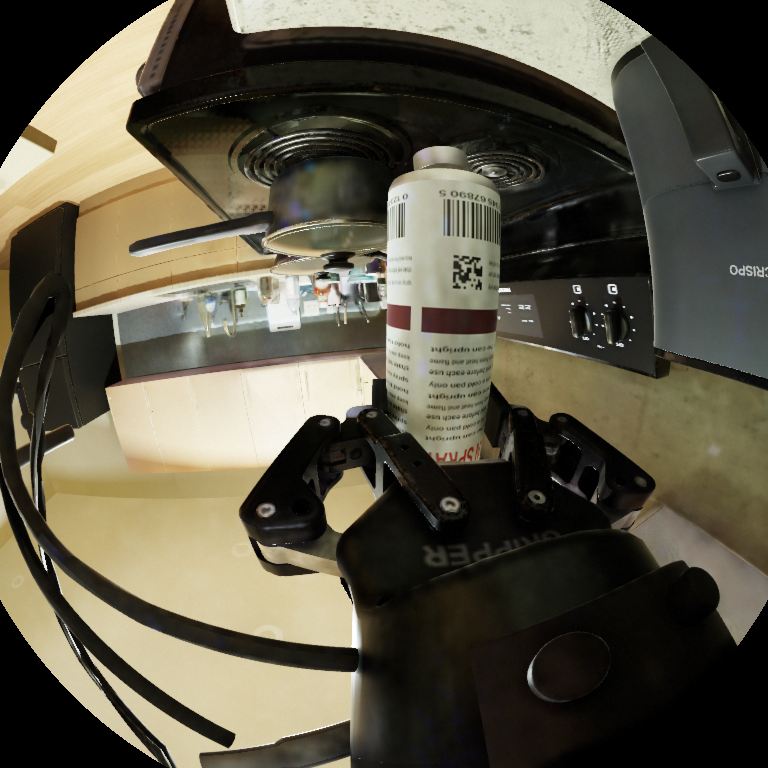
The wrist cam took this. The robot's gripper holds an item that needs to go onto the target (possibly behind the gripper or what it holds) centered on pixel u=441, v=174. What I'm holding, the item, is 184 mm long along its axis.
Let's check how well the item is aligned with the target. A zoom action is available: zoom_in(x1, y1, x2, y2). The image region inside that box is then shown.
zoom_in(280, 70, 590, 380)
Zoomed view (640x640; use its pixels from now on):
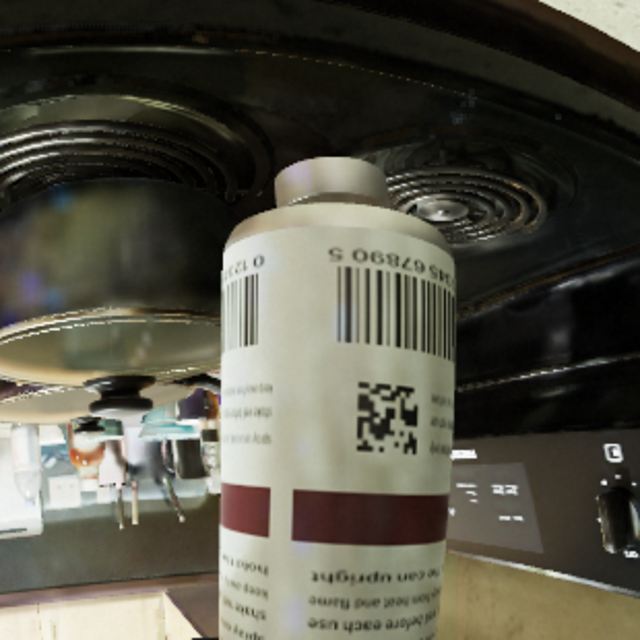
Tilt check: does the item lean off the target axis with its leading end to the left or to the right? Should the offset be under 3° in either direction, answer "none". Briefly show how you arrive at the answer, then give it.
Leading end at (338, 239)
50 mm back along its center line: (336, 446)
If it were straight, that would be at (354, 446)
The difference has a component of 17.5 px to the left
At about 4.37 px/mm, that's 17.5 / 4.37 = 4.0 mm
Its back end leans asin(4.0 / 50) = 5° that way, so its leading end points to the right
Final answer: Right
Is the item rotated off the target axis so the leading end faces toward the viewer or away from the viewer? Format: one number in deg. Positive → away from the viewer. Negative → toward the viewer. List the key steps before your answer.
If it were straight, the item would be seen about 68° from end-on
It's seen about 71° from end-on
Its back end leans 71 - 68 = 3° away from the viewer, so its leading end points toward the viewer
Final answer: -3
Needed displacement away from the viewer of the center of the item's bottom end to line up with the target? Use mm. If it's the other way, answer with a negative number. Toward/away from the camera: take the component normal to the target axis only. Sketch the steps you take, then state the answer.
Leading end at (338, 239), target at (334, 216)
Gap along the axis ≈ 5.4 mm
Pushed straight on, it lands at (336, 219)
Its miss has a component of 3.0 px away from the viewer
Scale that way ≈ 1.64 px/mm
Offset = 3.0 / 1.64 = 1.8 mm
Final answer: -1.8
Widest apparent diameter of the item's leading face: 218 px
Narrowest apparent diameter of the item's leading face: 67 px
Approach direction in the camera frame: [-0.06, -0.97, -0.25]
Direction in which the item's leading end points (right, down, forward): [0.01, -0.95, -0.32]
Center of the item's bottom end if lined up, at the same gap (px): (336, 236)
